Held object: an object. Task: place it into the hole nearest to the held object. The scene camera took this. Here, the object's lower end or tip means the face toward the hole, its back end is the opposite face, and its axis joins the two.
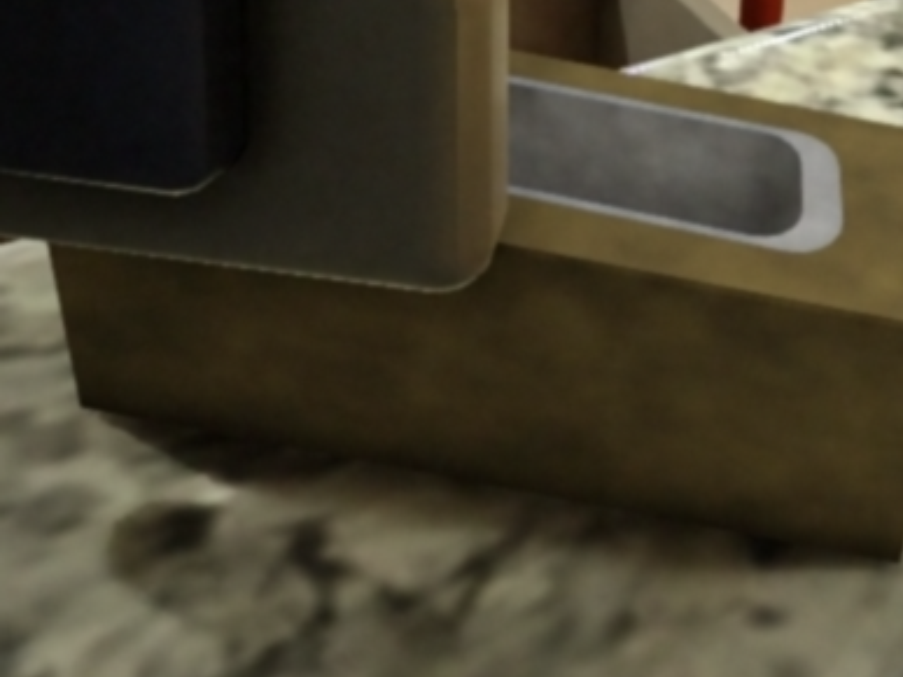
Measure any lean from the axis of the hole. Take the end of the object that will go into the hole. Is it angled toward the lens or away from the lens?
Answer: Toward the lens
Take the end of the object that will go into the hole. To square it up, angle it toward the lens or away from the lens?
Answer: Away from the lens
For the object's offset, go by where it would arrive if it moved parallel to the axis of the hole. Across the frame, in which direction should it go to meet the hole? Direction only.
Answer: right
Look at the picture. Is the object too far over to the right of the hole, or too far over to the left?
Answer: left
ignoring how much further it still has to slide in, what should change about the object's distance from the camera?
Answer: make it farther
